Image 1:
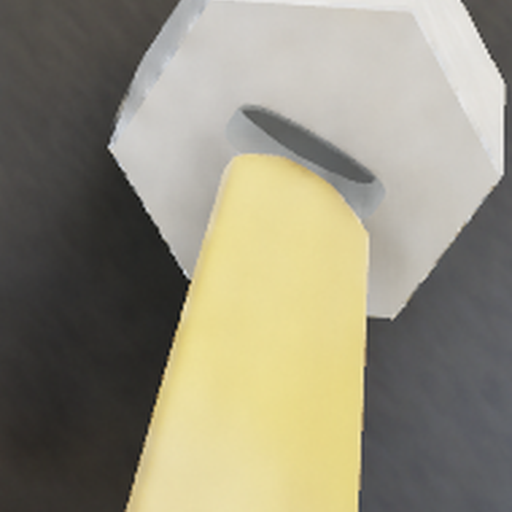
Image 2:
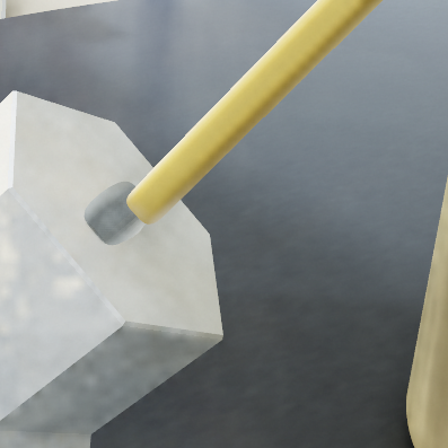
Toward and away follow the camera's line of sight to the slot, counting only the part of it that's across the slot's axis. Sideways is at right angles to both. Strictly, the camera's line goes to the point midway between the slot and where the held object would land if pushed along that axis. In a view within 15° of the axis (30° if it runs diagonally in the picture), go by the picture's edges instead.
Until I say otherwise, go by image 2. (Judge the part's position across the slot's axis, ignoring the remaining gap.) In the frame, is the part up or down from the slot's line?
It's down from the line in the frame.
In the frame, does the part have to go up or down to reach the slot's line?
It has to go up in the frame.
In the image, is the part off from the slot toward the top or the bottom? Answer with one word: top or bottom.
bottom
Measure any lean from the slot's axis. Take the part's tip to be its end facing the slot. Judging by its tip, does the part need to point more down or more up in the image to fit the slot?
up
